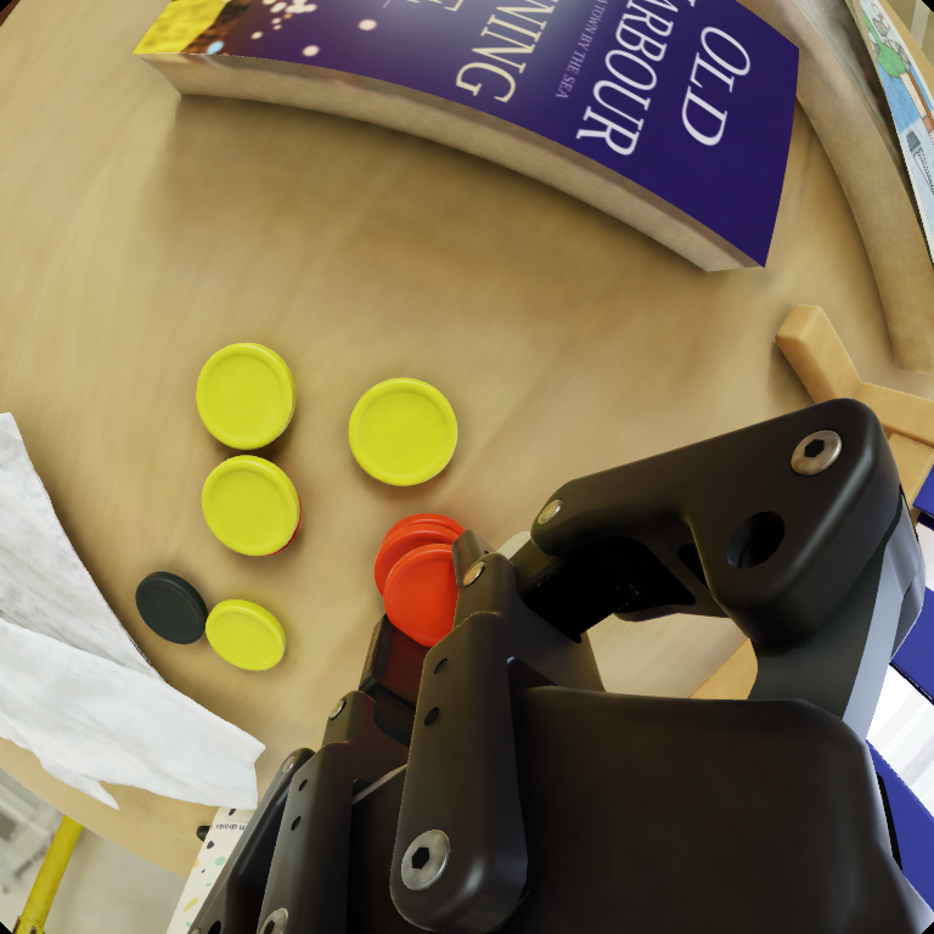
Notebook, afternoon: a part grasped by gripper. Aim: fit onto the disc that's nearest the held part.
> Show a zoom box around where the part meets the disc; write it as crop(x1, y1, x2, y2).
crop(270, 490, 510, 730)
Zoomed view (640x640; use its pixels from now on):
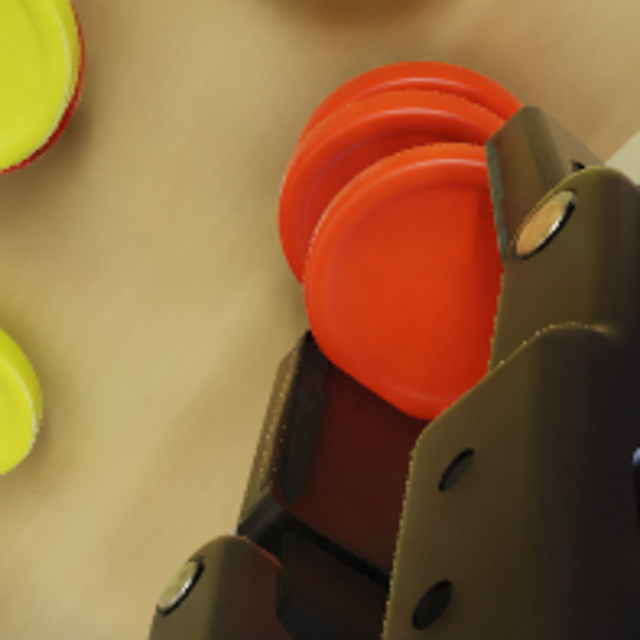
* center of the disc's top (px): (413, 230)
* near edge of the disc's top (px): (404, 108)
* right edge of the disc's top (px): (550, 220)
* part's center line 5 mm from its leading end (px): (452, 295)
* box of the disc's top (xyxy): [276, 110, 547, 339]
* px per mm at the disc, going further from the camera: 7.2
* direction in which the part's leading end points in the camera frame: [-0.08, -0.12, 0.99]
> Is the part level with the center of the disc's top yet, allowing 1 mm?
no
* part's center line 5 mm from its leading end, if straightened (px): (454, 303)
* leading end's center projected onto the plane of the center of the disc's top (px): (447, 236)
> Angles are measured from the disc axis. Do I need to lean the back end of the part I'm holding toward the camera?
No.
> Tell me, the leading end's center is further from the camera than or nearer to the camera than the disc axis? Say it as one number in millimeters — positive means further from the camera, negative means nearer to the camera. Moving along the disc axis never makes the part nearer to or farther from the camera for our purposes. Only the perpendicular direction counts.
1.1
